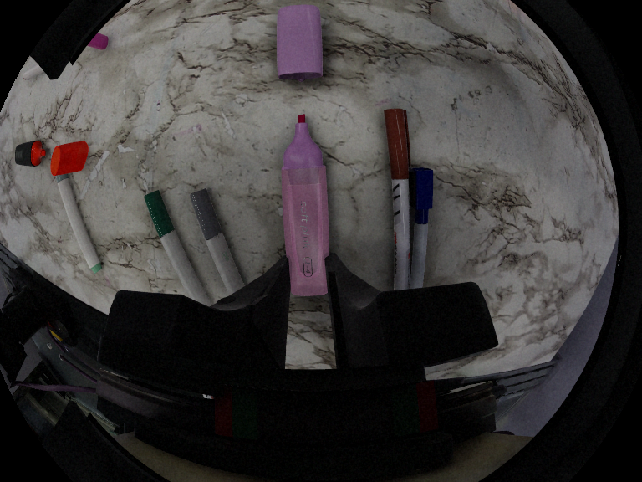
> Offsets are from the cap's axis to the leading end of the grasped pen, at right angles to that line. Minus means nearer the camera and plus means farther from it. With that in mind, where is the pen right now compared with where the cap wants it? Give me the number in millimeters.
+6.3 mm
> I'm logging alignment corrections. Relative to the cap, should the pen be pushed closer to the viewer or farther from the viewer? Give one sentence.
It should be pushed closer to the viewer.
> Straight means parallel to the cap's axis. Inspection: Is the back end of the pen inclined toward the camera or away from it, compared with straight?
The back end is inclined 7° toward the camera.
